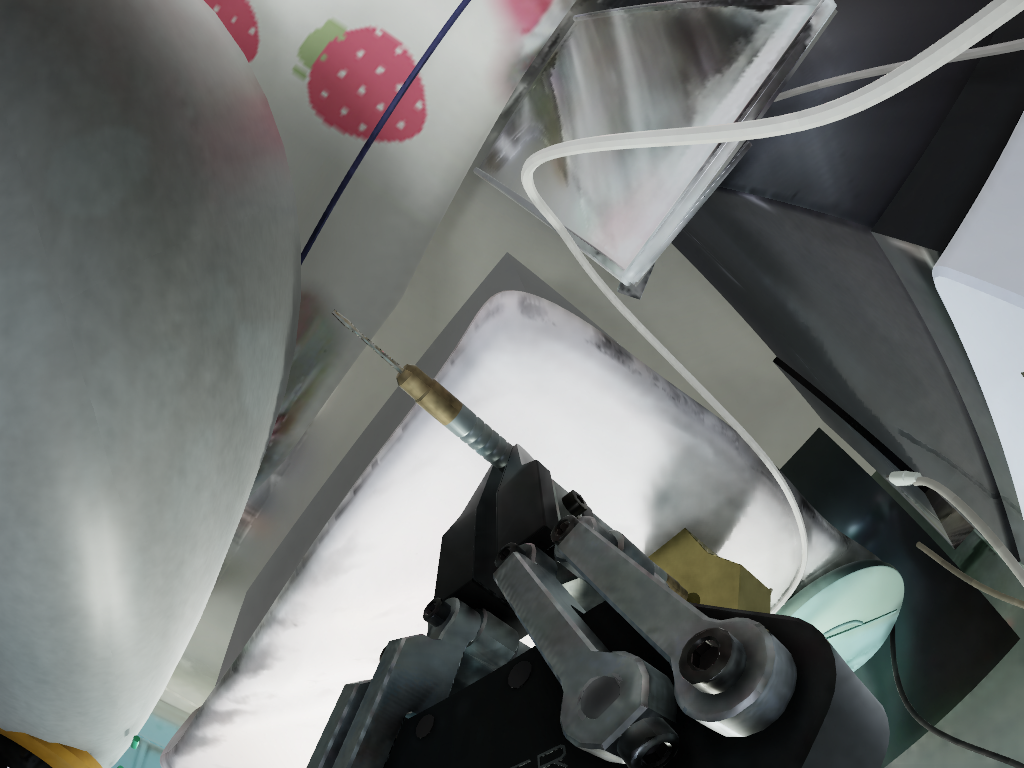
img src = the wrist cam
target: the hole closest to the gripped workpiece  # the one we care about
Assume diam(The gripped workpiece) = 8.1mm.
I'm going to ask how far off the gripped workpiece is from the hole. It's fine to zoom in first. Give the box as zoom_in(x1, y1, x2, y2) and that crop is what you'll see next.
zoom_in(650, 560, 750, 660)
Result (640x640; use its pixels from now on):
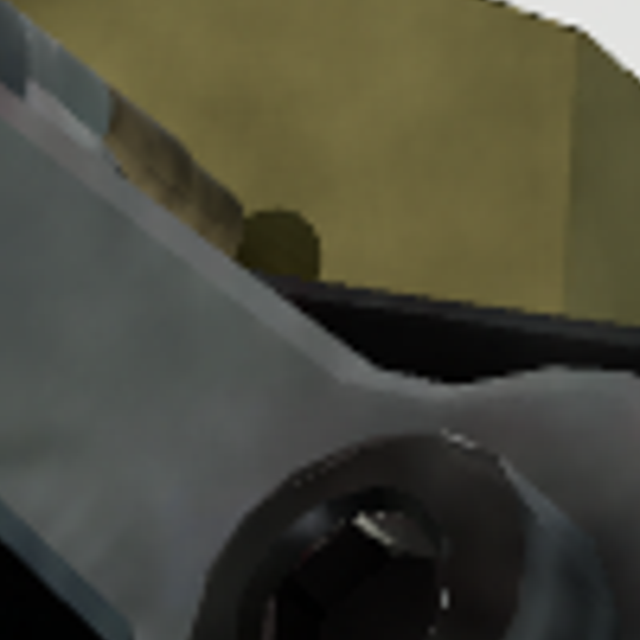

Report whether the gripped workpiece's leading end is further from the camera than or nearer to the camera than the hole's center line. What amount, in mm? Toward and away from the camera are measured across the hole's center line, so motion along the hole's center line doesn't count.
3.3 mm nearer

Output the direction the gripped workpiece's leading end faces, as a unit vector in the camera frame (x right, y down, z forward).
[0.69, 0.63, 0.36]

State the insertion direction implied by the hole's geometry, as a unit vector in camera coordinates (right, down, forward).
[0.71, 0.60, 0.37]

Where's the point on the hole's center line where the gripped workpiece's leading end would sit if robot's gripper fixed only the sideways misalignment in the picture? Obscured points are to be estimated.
(174, 218)

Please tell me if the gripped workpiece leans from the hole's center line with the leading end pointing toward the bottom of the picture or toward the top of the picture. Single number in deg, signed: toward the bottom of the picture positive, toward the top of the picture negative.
2

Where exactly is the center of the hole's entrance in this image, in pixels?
(258, 275)

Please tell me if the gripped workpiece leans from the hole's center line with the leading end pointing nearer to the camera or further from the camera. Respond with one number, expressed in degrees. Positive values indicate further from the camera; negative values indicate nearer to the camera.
0

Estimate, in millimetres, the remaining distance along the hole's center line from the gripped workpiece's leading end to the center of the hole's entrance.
10.5 mm

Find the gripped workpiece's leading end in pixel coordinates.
(204, 244)

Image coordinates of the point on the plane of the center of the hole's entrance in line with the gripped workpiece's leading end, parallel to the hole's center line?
(287, 301)

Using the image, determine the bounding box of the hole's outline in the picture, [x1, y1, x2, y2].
[196, 209, 321, 343]
